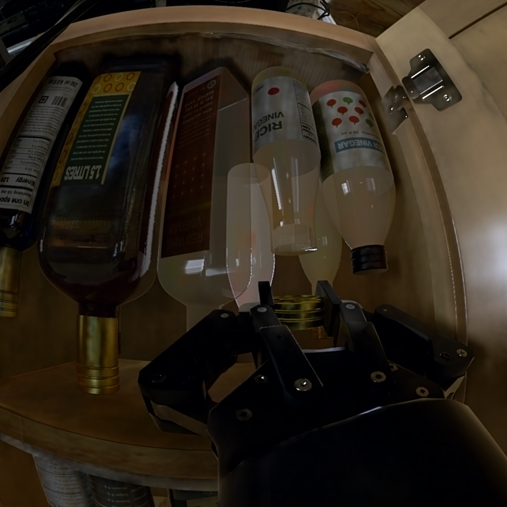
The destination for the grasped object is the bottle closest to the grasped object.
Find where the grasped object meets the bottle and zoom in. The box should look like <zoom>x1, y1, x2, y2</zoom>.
<zoom>220, 210, 390, 380</zoom>
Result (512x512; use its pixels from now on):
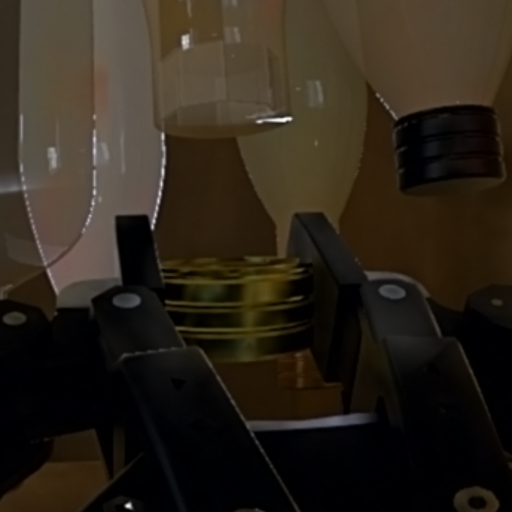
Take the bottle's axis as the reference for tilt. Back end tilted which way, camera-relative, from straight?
Away from the camera.
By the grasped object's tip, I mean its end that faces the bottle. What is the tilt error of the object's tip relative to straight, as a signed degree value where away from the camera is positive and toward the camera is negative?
-8°
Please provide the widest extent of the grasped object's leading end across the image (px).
166 px
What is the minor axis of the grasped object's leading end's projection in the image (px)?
11 px
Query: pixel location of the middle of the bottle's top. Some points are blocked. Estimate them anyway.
(222, 121)
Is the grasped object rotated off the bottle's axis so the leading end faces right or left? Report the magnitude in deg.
right, 1 deg
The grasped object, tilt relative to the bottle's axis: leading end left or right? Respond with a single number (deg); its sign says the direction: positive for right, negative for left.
1
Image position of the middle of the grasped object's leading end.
(230, 262)
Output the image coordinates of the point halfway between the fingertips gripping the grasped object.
(218, 254)
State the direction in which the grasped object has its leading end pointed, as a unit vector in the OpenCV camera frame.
[-0.02, -0.99, 0.11]
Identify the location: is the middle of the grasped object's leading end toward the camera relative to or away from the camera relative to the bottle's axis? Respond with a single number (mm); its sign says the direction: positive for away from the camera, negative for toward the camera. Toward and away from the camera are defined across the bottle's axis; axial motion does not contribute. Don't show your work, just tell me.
-14.8
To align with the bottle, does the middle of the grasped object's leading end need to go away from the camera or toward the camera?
away
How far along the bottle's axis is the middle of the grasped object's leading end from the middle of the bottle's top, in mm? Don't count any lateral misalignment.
33.6 mm
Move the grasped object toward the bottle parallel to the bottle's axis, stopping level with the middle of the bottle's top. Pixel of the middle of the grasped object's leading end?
(222, 104)
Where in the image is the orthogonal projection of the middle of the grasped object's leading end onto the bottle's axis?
(229, 267)
